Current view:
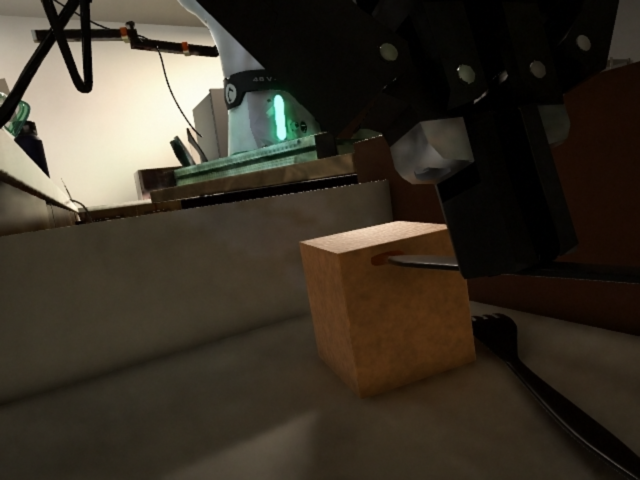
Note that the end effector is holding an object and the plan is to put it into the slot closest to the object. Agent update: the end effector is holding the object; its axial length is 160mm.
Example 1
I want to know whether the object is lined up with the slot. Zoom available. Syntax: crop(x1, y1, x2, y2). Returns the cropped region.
crop(360, 220, 470, 330)
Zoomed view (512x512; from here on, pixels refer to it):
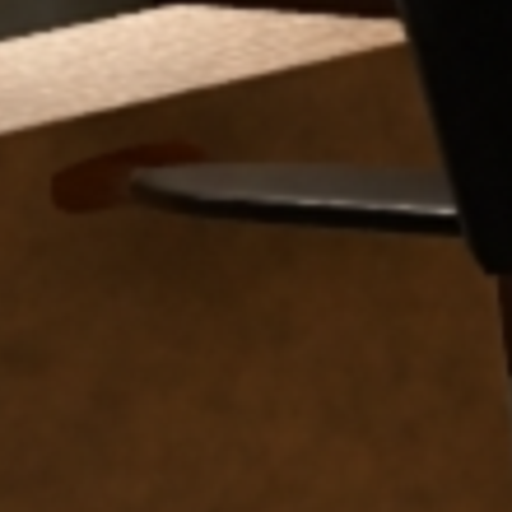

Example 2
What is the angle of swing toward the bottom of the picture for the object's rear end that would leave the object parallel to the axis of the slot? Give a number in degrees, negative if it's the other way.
5

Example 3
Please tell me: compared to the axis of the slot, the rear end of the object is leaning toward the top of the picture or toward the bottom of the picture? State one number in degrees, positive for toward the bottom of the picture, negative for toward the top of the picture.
-5

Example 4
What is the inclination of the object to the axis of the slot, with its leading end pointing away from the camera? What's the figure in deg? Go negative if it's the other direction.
1

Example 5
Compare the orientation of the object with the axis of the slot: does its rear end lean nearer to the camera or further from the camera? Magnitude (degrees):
1° nearer
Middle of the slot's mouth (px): (130, 176)
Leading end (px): (153, 184)
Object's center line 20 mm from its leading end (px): (284, 191)
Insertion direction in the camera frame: [-0.32, -0.08, 0.94]
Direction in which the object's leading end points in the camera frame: [-0.32, 0.02, 0.95]
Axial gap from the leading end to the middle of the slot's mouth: 5.0 mm
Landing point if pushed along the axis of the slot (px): (125, 177)
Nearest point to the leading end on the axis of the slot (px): (158, 184)
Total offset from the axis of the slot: 0.4 mm
